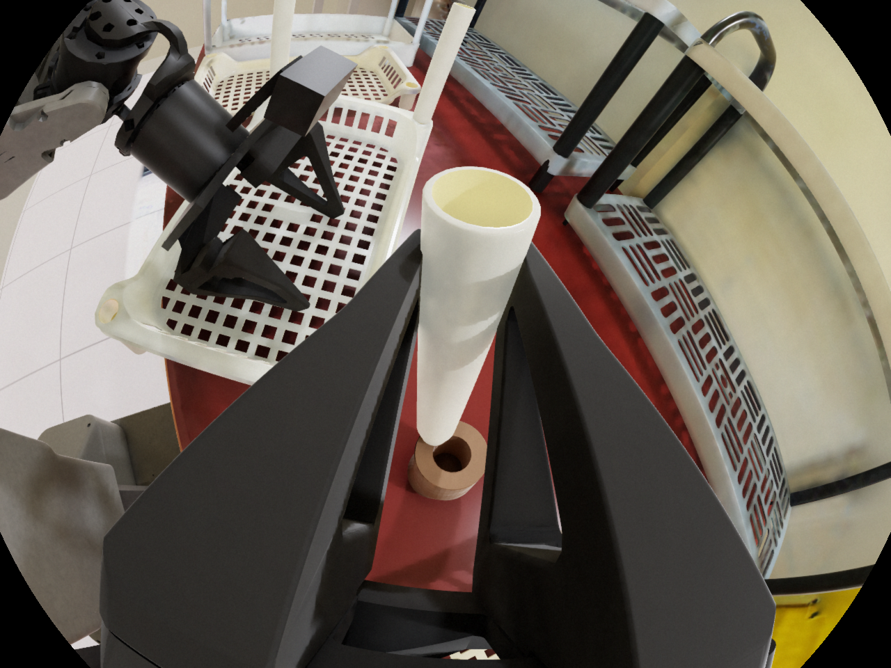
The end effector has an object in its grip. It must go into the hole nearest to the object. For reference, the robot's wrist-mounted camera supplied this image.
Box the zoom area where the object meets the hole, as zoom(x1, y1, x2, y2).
zoom(360, 350, 540, 530)
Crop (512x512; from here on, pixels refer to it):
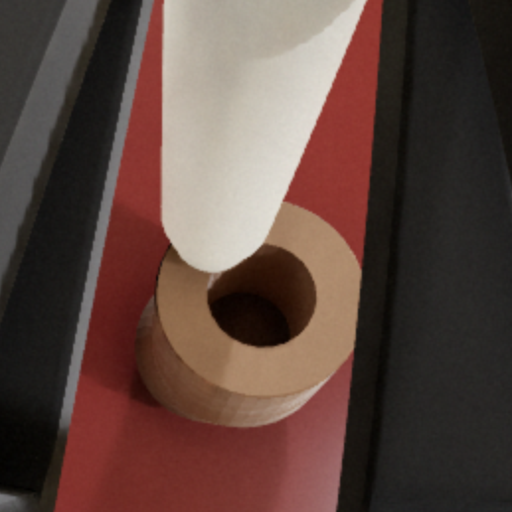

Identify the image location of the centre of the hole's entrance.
(262, 294)

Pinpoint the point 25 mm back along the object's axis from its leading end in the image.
(220, 194)

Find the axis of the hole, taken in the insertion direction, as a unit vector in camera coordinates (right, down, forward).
[-0.10, 0.59, 0.80]

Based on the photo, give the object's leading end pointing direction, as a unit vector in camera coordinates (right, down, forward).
[-0.08, 0.53, 0.85]

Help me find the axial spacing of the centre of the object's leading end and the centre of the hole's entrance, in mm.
2.1

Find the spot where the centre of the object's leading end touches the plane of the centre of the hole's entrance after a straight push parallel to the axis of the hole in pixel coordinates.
(211, 237)

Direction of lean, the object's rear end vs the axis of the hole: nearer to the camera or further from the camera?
Nearer

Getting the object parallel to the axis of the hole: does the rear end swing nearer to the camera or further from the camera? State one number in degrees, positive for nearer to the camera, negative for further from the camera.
-5

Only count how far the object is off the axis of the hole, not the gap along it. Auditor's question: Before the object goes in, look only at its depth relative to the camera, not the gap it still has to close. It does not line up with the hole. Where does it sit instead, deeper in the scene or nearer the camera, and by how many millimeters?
Deeper in the scene, 7.9 mm

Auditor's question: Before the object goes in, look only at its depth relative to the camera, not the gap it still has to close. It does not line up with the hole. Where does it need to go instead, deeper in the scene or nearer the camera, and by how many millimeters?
Nearer the camera, 7.9 mm

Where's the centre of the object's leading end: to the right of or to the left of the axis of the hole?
Left
